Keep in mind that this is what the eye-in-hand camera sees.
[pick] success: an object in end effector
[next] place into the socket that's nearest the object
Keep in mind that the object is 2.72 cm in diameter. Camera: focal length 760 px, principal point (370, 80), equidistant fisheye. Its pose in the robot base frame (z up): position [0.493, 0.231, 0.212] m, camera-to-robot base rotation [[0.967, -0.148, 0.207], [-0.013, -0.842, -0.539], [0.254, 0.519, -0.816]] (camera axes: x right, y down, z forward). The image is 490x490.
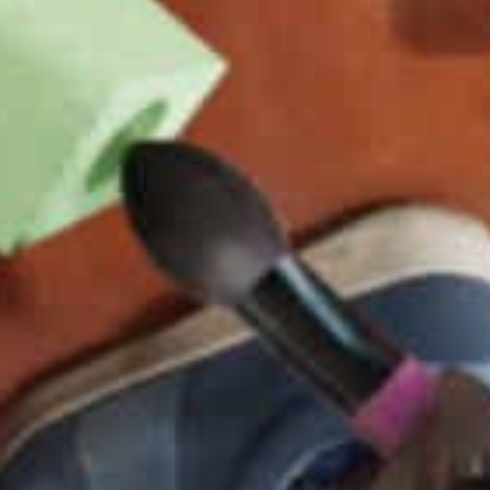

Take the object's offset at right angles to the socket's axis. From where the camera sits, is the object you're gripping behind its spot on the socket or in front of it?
In front
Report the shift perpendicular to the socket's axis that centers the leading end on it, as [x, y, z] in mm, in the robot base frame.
[0.1, -7.5, -6.9]
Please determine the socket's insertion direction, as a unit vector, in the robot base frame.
[-0.64, 0.52, -0.57]
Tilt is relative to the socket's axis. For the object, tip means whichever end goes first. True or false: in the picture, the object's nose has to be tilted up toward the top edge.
False
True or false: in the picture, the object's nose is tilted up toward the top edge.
True
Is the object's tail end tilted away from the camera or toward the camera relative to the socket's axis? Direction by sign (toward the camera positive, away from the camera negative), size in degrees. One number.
9
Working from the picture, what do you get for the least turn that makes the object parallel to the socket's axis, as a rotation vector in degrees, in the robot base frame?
[6, 7, -1]
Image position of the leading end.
(131, 149)
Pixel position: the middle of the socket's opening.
(126, 146)
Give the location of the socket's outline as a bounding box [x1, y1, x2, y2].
[83, 99, 168, 192]
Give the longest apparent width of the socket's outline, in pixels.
123 px
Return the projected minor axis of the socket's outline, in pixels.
30 px
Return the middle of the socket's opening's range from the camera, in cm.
17.3 cm
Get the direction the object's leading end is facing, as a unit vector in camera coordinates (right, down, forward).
[-0.74, -0.64, 0.21]
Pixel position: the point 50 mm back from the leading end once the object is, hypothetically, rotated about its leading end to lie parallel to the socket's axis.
(313, 306)
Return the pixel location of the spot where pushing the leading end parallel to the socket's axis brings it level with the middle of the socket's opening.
(118, 137)
